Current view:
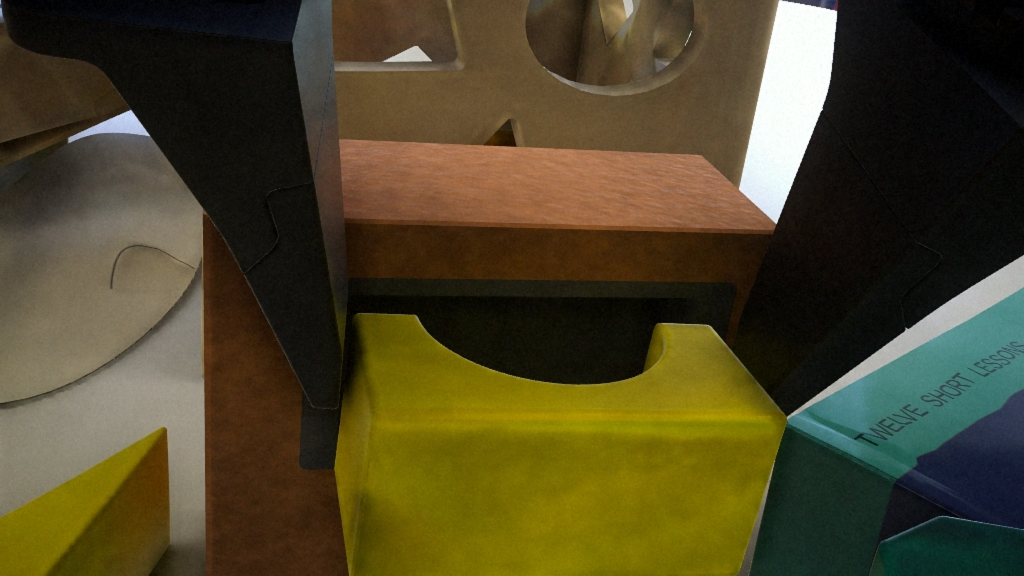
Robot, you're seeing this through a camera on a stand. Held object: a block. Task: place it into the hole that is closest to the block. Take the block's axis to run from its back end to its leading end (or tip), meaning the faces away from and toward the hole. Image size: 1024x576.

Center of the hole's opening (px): (519, 375)
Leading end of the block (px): (524, 394)
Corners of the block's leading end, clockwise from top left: (350, 308), (710, 322), (673, 468), (333, 468)
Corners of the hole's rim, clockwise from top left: (344, 294), (701, 298), (671, 446), (336, 454)
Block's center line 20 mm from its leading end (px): (556, 462)
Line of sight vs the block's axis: 34.2 deg
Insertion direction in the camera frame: [-0.20, -0.43, 0.88]
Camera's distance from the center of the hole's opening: 19.1 cm
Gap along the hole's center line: 10.0 mm
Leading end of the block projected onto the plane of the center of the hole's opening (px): (512, 364)
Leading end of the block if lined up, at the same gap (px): (532, 405)
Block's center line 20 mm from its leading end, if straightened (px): (552, 463)
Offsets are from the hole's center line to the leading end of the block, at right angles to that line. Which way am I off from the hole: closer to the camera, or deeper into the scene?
Closer to the camera.
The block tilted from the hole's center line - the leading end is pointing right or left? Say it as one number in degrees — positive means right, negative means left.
-1.5
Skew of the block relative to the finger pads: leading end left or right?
Left
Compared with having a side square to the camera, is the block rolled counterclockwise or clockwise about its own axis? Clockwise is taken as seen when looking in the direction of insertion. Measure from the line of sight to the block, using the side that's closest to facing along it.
Clockwise
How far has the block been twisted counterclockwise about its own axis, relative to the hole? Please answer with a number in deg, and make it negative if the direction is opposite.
-2.6
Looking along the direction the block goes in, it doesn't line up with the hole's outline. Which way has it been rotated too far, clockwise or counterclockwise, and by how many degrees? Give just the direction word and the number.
clockwise 2.6
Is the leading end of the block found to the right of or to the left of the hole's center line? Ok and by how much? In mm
0.4 mm left
